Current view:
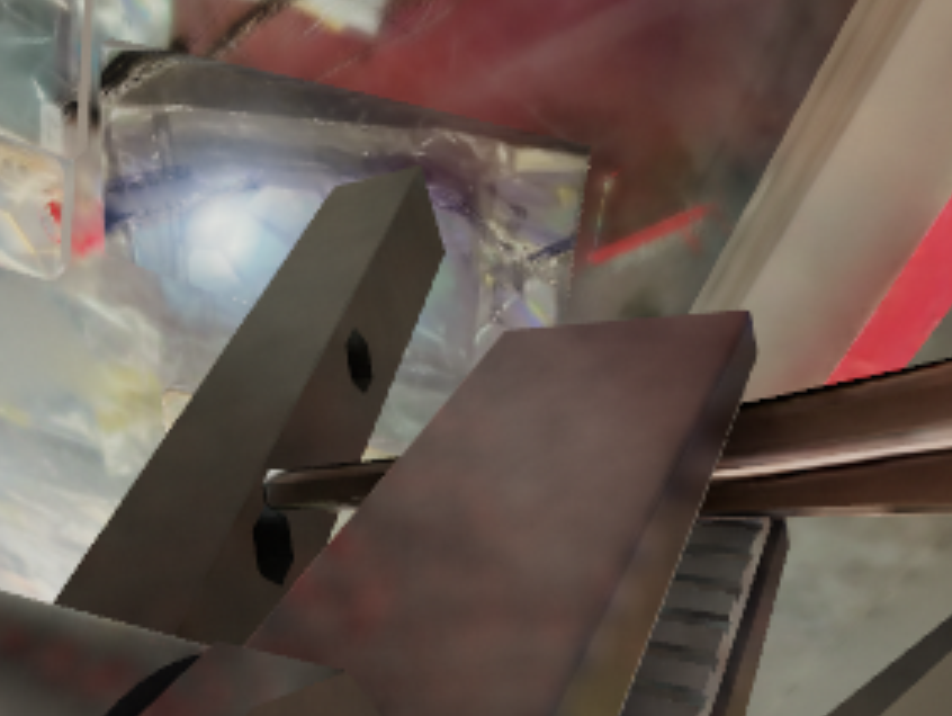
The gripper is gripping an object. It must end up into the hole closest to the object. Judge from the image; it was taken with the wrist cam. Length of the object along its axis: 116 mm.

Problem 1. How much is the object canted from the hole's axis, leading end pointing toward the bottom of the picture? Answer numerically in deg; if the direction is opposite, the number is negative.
-1
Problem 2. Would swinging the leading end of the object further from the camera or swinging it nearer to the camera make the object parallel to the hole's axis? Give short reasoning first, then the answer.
If it were straight, the object would be seen about 60° from end-on
It's seen about 55° from end-on
Its rear end leans 60 - 55 = 5° nearer to the camera, so its leading end points further from the camera
Answer: Nearer
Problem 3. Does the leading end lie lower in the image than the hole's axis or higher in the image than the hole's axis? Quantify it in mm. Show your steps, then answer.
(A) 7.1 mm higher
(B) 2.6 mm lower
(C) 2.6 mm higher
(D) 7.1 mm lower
Leading end at (272, 490), hole at (273, 545)
Gap along the axis ≈ 1.5 mm
Pushed straight in, it lands at (261, 491)
Its miss has a component of 54.4 px toward the top of the picture
Scale that way ≈ 7.63 px/mm
Offset = 54.4 / 7.63 = 7.1 mm
Answer: A
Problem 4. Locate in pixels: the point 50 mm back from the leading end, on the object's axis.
(699, 466)
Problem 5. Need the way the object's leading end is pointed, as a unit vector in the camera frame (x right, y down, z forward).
[-0.83, 0.05, 0.55]
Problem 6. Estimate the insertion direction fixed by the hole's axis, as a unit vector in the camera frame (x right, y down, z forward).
[-0.88, 0.06, 0.47]
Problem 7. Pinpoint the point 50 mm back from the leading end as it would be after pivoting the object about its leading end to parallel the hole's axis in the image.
(702, 461)
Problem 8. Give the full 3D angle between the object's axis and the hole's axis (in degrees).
5 degrees
